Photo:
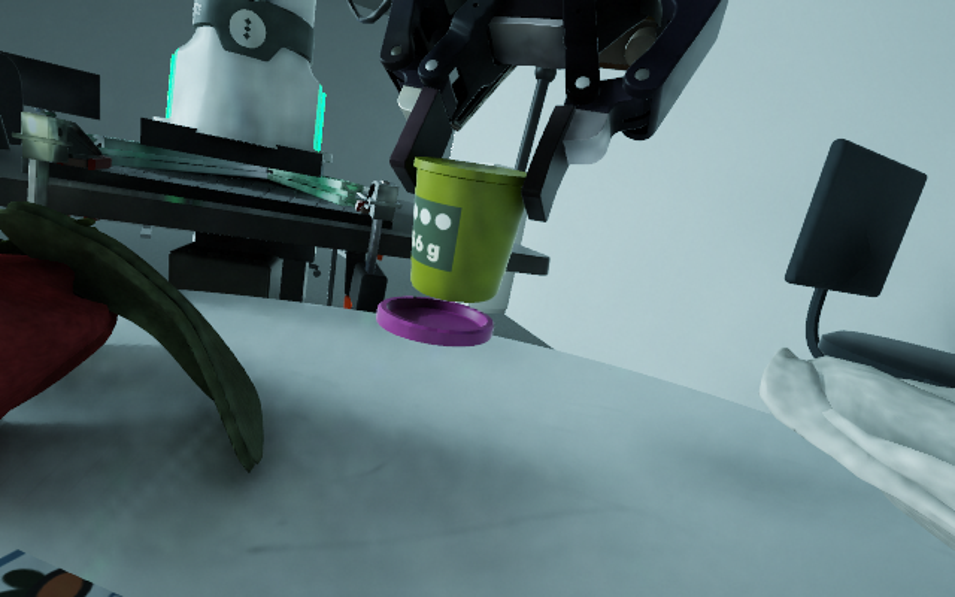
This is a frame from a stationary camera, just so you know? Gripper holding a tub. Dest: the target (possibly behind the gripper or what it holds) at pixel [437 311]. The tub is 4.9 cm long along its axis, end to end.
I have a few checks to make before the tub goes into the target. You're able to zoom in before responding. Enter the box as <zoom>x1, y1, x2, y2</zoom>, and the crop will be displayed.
<zoom>310, 100, 600, 390</zoom>
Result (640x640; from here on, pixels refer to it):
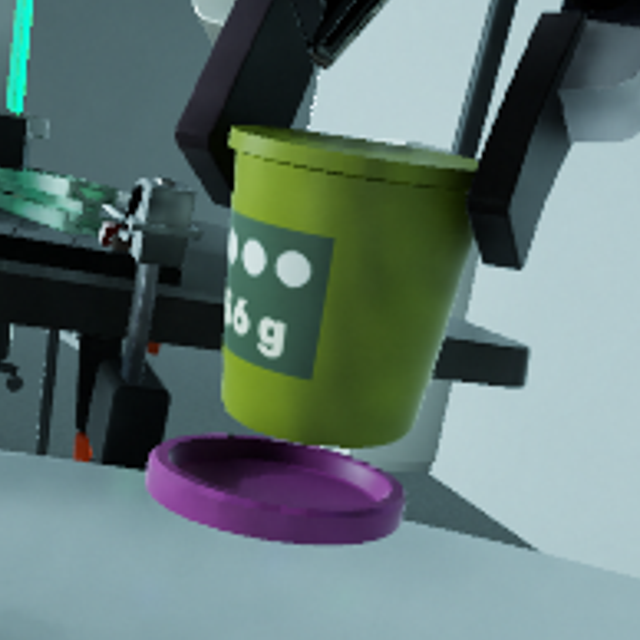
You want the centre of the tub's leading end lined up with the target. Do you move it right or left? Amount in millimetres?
Left, 5 mm
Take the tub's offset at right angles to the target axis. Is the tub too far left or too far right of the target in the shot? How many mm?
Right, 5 mm
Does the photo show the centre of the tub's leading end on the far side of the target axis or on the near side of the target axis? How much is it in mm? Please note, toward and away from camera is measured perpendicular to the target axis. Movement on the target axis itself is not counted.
Hard to tell from this view: probably between 4 mm to the near side and 6 mm to the far side. I'd look again from closer, or from another side.
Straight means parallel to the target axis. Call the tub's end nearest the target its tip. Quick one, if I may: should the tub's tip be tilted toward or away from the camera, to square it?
Toward
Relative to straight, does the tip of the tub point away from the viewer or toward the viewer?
away
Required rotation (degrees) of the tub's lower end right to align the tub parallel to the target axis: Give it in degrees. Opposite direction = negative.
-2
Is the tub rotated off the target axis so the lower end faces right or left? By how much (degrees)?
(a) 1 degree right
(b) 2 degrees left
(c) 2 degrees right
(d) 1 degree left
c
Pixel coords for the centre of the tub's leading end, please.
[318, 412]
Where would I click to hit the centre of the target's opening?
[281, 468]
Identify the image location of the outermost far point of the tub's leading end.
[322, 384]
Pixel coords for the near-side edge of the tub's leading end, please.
[314, 447]
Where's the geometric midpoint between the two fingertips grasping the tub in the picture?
[342, 222]
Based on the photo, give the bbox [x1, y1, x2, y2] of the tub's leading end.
[221, 381, 415, 450]
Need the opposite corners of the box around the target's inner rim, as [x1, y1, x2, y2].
[172, 437, 388, 504]
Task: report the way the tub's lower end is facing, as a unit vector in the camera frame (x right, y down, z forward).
[-0.15, 0.93, 0.34]
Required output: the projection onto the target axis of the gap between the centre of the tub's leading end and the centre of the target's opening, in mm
12 mm
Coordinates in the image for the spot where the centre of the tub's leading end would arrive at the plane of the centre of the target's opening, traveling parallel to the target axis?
[308, 474]
